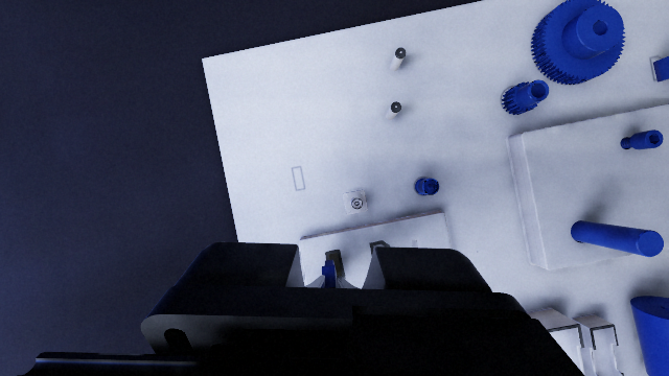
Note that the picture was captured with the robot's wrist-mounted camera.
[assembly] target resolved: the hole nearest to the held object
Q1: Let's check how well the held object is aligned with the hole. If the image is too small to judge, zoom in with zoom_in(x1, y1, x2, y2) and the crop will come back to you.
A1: zoom_in(290, 210, 400, 320)
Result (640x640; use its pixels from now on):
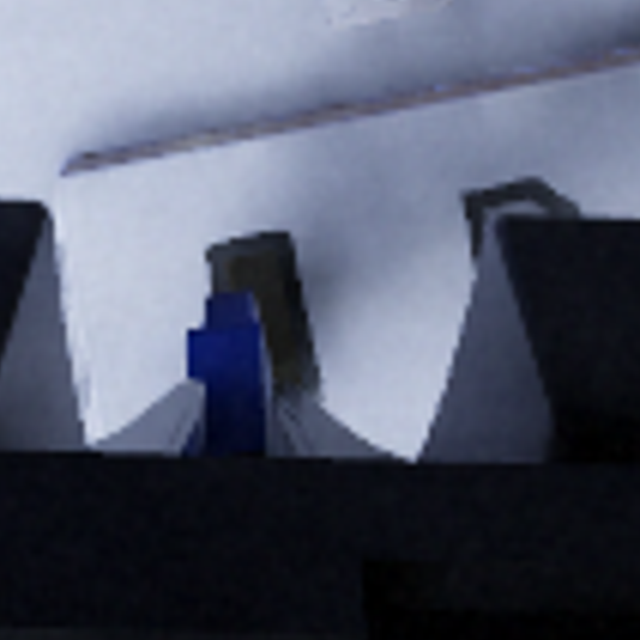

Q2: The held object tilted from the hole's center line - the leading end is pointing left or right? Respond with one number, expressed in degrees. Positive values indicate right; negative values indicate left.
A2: -1

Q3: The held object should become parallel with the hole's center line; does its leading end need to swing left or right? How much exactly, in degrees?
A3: 1° right

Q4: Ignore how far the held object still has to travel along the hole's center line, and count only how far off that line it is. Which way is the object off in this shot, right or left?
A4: It's off to the left.

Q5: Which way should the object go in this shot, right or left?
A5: It should go right.

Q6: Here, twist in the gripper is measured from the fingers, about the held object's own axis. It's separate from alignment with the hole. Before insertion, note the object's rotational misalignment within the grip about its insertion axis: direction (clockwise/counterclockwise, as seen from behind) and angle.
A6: Counterclockwise, 12°

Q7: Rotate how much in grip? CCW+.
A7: -12°

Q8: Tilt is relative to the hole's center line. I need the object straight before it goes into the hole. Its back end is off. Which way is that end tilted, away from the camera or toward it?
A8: Away from the camera.

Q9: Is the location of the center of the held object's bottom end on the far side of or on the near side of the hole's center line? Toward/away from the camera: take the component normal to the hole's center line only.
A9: far side

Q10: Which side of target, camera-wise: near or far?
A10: Far.

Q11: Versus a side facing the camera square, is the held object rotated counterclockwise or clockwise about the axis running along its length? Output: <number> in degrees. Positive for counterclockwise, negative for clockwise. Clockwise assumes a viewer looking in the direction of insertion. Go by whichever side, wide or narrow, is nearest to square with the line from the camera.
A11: +12
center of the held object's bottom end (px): (240, 354)
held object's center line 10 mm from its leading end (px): (238, 401)
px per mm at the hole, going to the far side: 7.4
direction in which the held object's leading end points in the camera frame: [0.01, -0.21, 0.98]
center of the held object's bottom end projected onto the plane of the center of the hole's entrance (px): (241, 345)
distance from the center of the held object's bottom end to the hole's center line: 4.1 mm
